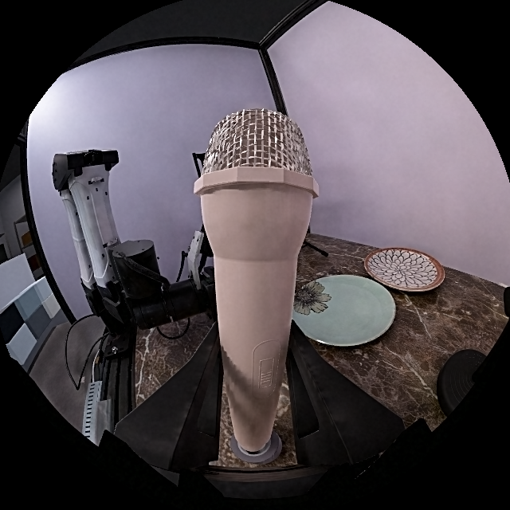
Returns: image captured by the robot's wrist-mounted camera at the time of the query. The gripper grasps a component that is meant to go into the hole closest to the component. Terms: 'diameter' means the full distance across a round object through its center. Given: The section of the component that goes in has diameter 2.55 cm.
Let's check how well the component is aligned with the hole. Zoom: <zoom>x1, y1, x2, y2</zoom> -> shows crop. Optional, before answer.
<zoom>190, 380, 290, 480</zoom>
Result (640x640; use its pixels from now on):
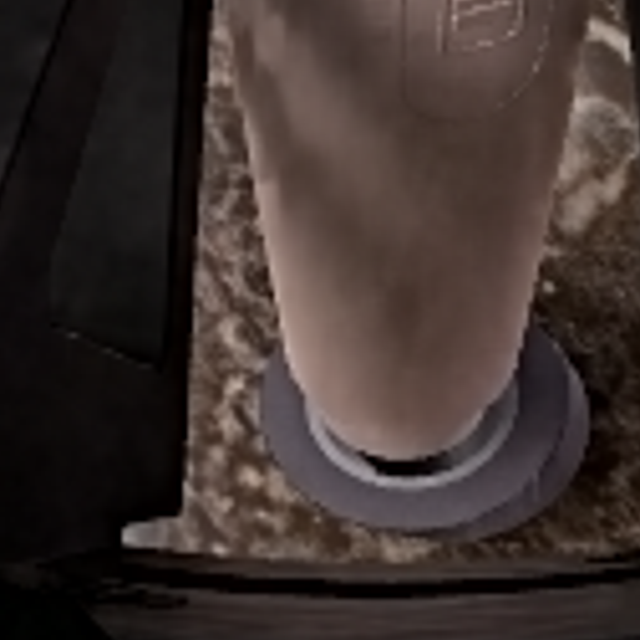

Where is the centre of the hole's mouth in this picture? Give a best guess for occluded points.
(410, 397)

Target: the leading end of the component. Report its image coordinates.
(401, 392)

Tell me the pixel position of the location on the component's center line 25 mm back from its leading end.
(402, 331)

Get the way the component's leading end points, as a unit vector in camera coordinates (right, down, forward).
[-0.01, 0.99, 0.16]

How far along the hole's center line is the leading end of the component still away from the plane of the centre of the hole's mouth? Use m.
Can't tell exactly from this far: probably 0.0000 to 0.0150 m. A closer look would help.

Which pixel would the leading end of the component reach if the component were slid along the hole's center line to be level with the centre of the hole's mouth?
(410, 398)

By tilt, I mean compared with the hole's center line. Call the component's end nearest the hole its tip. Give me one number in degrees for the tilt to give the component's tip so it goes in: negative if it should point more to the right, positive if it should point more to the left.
-12°

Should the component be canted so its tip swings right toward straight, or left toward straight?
Right

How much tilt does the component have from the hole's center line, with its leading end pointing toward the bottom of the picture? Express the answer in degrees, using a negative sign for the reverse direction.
12
